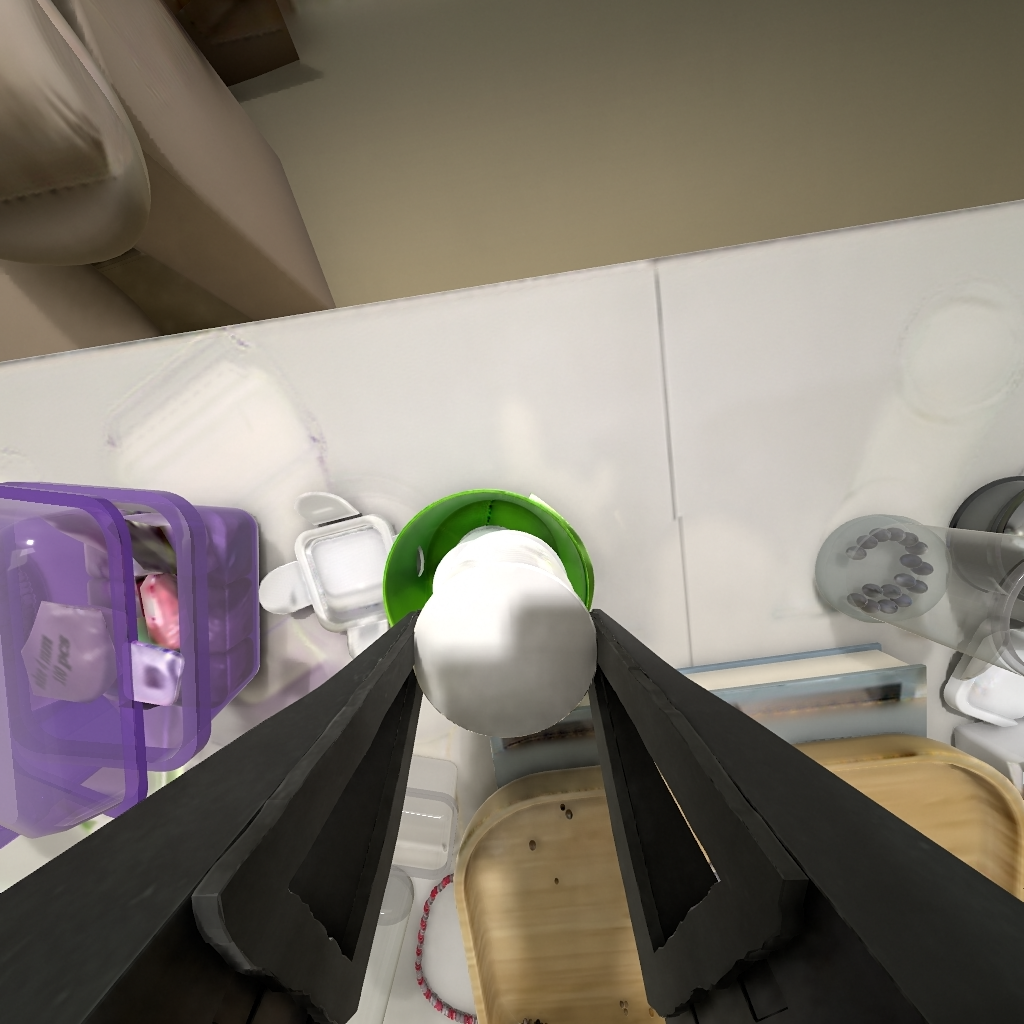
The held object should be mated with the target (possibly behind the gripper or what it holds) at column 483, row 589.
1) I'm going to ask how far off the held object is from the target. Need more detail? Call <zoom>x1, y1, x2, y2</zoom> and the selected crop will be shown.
<zoom>370, 430, 630, 690</zoom>
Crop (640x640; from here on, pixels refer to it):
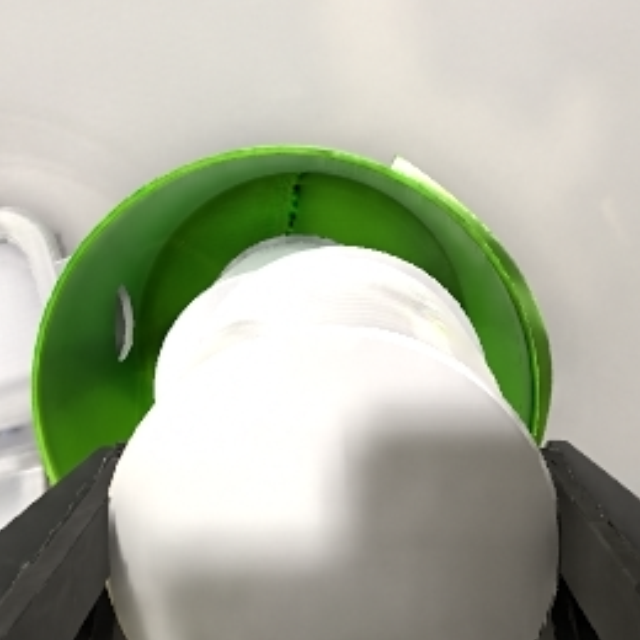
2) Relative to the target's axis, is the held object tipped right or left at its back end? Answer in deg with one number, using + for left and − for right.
-1
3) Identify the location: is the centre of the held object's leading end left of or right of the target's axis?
Right
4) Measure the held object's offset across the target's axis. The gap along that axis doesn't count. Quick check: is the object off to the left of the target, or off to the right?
It's off to the right.
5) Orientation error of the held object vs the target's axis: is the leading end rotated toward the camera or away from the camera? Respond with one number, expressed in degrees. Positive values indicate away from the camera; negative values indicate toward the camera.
-1
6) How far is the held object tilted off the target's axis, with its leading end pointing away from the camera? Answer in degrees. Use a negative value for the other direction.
-1
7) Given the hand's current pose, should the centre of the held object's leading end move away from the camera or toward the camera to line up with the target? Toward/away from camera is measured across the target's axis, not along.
Away
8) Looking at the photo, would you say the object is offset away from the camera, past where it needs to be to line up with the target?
No
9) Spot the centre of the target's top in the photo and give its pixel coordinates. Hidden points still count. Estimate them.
x=278, y=393
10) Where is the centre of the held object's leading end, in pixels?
x=339, y=390
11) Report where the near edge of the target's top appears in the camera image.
x=304, y=270
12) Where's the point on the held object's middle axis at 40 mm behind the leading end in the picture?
x=333, y=524
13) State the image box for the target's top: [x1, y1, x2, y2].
[154, 269, 404, 511]
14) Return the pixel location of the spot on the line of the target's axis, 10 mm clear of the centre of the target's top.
x=272, y=412
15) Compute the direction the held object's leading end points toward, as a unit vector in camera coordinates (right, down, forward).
[0.00, -0.13, 0.99]
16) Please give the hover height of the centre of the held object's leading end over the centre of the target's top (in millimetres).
21.7 mm
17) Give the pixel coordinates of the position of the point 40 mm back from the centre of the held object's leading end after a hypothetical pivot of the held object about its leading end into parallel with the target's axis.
x=327, y=515
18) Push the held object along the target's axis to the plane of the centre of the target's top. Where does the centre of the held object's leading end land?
x=343, y=351
